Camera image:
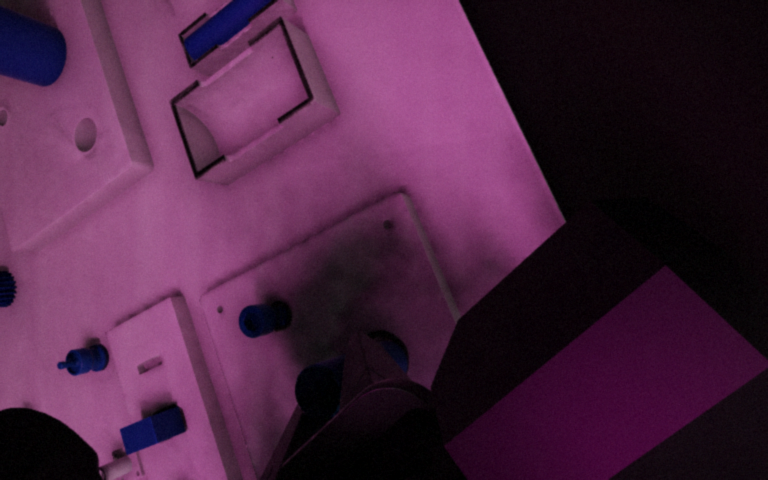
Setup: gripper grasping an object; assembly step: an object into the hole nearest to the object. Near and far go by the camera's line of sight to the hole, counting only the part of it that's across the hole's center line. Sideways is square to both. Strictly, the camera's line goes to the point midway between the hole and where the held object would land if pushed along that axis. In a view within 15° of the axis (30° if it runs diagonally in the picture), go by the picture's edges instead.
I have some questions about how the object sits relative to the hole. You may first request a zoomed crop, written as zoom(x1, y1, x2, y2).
zoom(290, 270, 440, 420)
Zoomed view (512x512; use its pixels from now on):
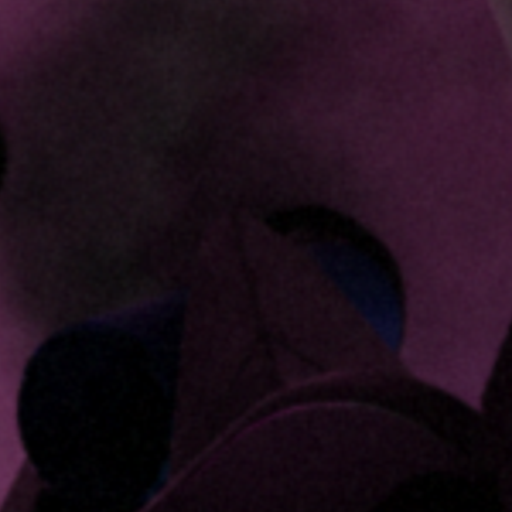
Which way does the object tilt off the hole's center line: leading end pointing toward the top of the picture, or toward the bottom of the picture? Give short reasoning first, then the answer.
Leading end at (337, 314)
30 mm back along its center line: (204, 371)
If it were straight, that would be at (208, 380)
The difference has a component of 9.5 px toward the top of the picture
At about 10.88 px/mm, that's 9.5 / 10.88 = 0.9 mm
Its tail end leans asin(0.9 / 30) = 2° that way, so its leading end points toward the bottom of the picture
Answer: down
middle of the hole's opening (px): (315, 306)
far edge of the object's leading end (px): (279, 343)
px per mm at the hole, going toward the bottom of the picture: 9.1
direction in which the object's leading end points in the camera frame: [0.43, 0.04, 0.90]
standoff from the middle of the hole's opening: 1.9 mm
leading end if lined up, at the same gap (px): (308, 309)
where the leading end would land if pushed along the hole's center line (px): (344, 310)
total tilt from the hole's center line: 2°
